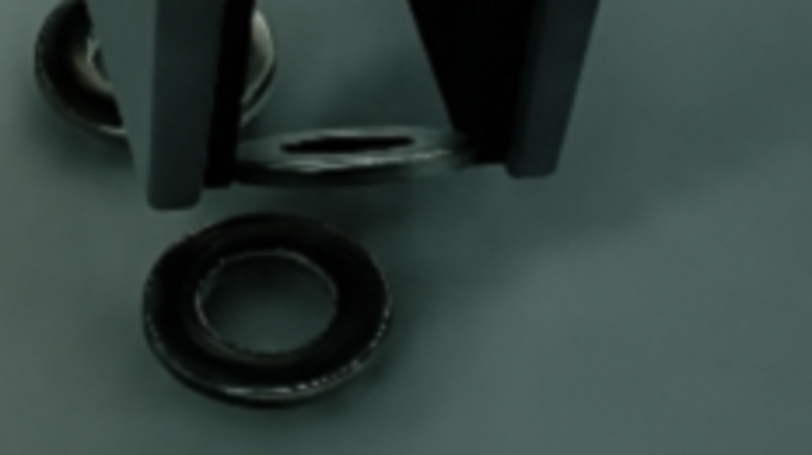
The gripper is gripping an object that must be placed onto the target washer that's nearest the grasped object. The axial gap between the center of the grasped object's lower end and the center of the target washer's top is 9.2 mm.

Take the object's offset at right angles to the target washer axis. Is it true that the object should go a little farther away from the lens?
No

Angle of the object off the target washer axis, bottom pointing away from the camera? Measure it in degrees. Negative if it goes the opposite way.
-38

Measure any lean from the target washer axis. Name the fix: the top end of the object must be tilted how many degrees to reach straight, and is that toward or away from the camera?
38 degrees toward the camera

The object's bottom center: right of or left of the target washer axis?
Right

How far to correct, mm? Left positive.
6 mm

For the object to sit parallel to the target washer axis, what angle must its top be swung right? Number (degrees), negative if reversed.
5

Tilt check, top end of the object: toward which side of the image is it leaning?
Left

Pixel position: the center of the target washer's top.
[267, 300]

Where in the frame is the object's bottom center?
[348, 169]

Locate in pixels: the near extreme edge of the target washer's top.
[264, 394]

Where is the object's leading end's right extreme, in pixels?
[475, 162]

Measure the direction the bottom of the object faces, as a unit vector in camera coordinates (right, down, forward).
[0.07, 0.99, 0.14]

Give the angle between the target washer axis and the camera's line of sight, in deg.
43

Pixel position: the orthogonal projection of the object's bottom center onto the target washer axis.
[269, 219]

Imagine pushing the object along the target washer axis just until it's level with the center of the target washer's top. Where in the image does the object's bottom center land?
[345, 250]
